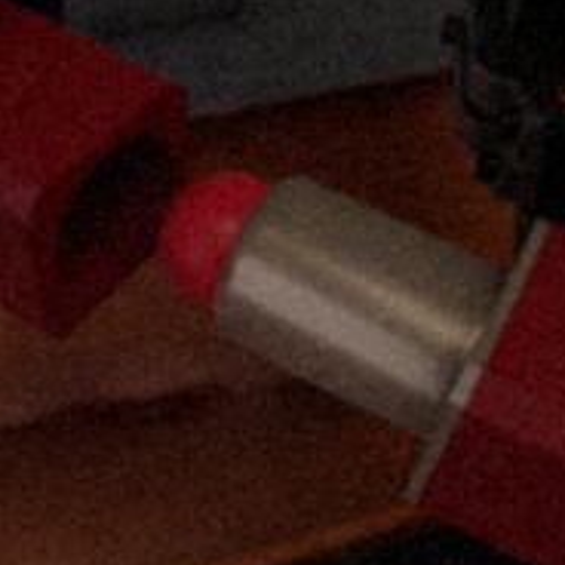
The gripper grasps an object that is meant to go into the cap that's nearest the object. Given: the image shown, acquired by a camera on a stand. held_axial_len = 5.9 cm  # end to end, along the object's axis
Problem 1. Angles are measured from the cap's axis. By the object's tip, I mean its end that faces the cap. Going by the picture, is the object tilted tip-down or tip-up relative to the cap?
tip-down

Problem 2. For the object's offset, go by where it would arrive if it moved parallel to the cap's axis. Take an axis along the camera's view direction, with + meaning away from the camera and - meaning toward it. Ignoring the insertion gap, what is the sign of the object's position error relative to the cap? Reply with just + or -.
+

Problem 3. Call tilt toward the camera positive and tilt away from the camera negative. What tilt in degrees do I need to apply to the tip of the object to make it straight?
-2°

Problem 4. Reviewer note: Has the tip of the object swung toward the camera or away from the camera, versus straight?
The tip has swung 2° toward the camera.

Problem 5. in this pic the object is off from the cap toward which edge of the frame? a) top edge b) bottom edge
a

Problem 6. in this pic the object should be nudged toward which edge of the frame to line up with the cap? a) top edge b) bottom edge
b

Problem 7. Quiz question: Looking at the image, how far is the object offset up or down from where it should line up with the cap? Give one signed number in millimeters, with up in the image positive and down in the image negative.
+2.8 mm
